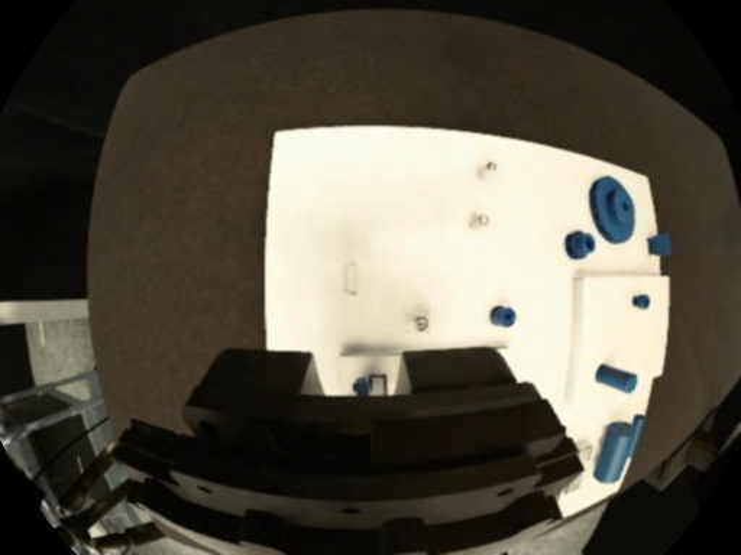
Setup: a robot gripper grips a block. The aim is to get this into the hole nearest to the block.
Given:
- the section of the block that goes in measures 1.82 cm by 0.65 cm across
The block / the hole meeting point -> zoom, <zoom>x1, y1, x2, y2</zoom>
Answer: <zoom>280, 300, 430, 450</zoom>
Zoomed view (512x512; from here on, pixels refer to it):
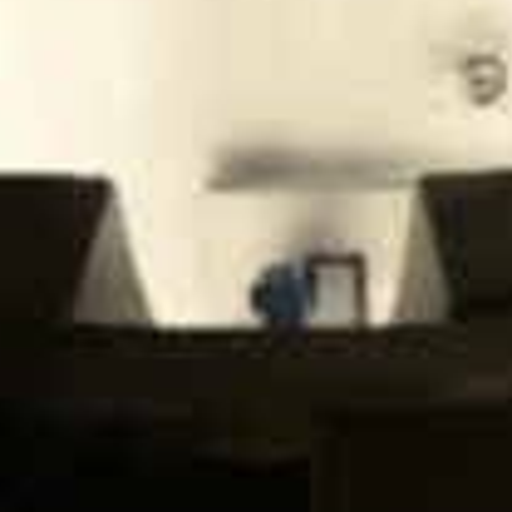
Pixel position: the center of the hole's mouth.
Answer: [335, 311]
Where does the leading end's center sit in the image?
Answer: [286, 309]
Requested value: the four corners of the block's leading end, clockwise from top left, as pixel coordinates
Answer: [259, 267], [295, 262], [311, 348], [277, 353]
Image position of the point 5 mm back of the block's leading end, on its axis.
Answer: [286, 320]
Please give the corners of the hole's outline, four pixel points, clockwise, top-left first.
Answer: [315, 265], [356, 264], [355, 356], [316, 357]
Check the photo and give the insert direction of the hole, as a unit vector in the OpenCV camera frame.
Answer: [-0.01, 0.03, 1.00]
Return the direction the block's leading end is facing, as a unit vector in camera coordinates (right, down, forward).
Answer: [-0.03, -0.03, 1.00]
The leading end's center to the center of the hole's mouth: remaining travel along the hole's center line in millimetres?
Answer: Can't tell exactly at this size: roughly 0 to 13 mm. A closer look would help.
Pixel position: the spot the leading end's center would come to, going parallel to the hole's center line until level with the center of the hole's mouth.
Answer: [286, 301]
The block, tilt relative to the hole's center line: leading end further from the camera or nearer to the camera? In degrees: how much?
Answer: Hard to tell from this view: probably between 10.0° nearer and 22.0° further. I'd look again from closer, or from another side.
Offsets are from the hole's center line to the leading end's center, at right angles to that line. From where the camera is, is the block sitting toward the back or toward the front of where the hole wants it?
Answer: front
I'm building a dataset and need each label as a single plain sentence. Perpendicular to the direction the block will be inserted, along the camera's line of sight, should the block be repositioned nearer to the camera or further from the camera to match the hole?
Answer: It should be repositioned further from the camera.
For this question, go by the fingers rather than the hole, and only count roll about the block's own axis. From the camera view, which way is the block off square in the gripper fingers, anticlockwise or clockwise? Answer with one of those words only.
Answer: anticlockwise
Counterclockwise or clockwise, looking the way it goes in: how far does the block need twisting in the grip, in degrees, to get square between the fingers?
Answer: clockwise, 9.3 degrees
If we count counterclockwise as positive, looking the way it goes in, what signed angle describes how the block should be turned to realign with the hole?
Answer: -9.4°
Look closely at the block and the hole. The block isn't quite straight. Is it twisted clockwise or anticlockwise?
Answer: anticlockwise
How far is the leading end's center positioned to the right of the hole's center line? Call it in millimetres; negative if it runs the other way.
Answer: -9.3
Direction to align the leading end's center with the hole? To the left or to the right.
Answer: right
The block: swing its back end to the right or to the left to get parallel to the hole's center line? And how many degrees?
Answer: Unclear from this view: somewhere between 12.0° left and 18.0° right. I'd look again from closer, or from another side.
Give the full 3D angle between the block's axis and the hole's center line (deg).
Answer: 4.0°
